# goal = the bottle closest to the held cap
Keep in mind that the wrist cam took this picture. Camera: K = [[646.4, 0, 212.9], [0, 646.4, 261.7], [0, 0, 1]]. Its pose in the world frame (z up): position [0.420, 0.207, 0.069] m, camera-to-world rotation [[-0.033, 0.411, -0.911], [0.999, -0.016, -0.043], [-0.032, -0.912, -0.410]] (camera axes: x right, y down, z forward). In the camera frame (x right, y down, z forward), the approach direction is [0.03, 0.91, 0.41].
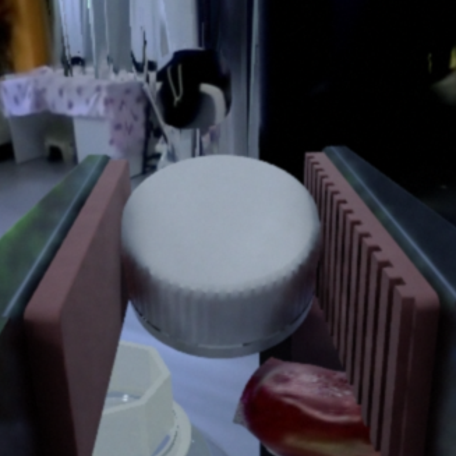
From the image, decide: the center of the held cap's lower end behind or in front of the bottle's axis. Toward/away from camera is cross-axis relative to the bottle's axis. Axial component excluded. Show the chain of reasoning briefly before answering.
Lower end at x=221, y=281, bottle at x=100, y=374
Gap along the axis ≈ 18.7 mm
Pushed straight on, it lands at x=223, y=377
Its miss has a component of 14.3 px toward the viewer
Scale that way ≈ 3.2 px/mm
Offset = 14.3 / 3.2 = 4.5 mm
So: in front
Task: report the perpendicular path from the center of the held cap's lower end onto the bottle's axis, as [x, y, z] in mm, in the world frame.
[-1.2, -22.1, 0.0]
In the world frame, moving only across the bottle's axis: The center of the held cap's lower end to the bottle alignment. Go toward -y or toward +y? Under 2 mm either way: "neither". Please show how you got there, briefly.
Move to the right ≈ -21.7 mm, along [-0.15, 0.99, 0.00]
Move away from the viewer ≈ 4.5 mm, along [-0.99, -0.15, 0.00]
y: -21.7 × 0.99 + 4.5 × -0.15 = -22.2 mm
So: -y
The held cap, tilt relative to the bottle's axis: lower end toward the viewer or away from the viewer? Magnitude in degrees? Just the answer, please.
away, 23°
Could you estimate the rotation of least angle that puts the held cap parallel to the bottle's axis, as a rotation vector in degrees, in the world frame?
[1, -23, 0]
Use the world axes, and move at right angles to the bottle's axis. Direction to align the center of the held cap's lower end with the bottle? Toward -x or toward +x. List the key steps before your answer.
Move to the right ≈ -21.7 mm, along [-0.15, 0.99, 0.00]
Move away from the viewer ≈ 4.5 mm, along [-0.99, -0.15, 0.00]
x: -21.7 × -0.15 + 4.5 × -0.99 = -1.2 mm
So: -x
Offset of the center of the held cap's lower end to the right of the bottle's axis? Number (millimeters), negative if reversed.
+21.7
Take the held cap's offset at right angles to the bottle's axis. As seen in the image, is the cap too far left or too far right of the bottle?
Too far right
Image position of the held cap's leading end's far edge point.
x=208, y=218
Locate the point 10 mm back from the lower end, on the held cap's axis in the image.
x=220, y=238
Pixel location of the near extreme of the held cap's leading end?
x=235, y=358
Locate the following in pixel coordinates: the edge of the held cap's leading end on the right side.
x=312, y=271
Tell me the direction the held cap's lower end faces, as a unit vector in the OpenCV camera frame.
[0.02, 0.67, 0.74]
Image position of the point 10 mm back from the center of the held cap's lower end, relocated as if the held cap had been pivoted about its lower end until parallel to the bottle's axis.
x=219, y=224
